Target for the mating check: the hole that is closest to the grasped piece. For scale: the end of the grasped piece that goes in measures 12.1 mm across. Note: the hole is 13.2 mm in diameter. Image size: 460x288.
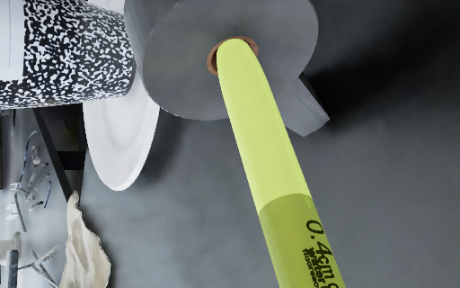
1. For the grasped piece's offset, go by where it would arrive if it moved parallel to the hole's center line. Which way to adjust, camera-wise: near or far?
Far.
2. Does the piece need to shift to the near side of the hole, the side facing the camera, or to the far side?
far
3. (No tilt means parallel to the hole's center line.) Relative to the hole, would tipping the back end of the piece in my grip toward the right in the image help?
Yes
